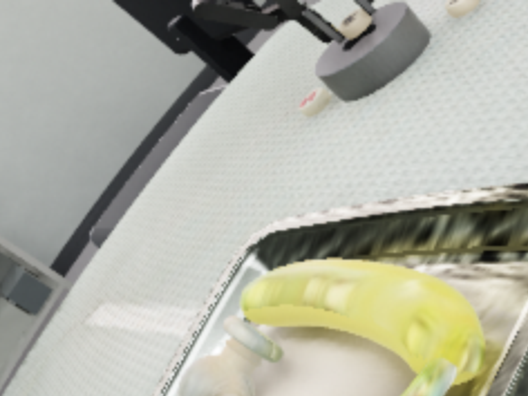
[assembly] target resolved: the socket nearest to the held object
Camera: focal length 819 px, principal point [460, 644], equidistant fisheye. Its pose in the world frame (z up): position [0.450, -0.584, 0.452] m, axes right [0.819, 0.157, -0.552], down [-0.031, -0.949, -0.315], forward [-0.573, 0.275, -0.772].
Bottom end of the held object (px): [360, 28]
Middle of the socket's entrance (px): [359, 37]
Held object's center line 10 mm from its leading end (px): [350, 19]
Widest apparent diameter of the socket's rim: 42 px
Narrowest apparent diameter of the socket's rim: 11 px
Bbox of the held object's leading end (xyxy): [347, 16, 372, 40]
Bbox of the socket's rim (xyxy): [342, 24, 376, 51]
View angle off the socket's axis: 73.2°
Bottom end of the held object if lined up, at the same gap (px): [355, 33]
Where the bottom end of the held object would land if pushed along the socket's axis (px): [363, 32]
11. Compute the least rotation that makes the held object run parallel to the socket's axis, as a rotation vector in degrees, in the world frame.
[-5, 3, 0]
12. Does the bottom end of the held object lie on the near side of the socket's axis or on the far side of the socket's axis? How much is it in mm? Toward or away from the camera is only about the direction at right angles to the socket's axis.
Hard to tell from this view: somewhere between 0.0 mm and 24.0 mm to the far side. A closer look or another angle would help.
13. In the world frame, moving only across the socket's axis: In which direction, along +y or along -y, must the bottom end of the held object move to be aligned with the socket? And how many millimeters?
Can't tell exactly from this view: somewhere between 12.0 mm -y and 1.0 mm +y. A closer look or another angle would help.
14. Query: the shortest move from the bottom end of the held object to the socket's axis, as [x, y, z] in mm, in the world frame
[-2.2, -5.8, 0.0]
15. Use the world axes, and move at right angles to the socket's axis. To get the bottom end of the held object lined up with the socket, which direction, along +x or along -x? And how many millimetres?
2.2 mm -x
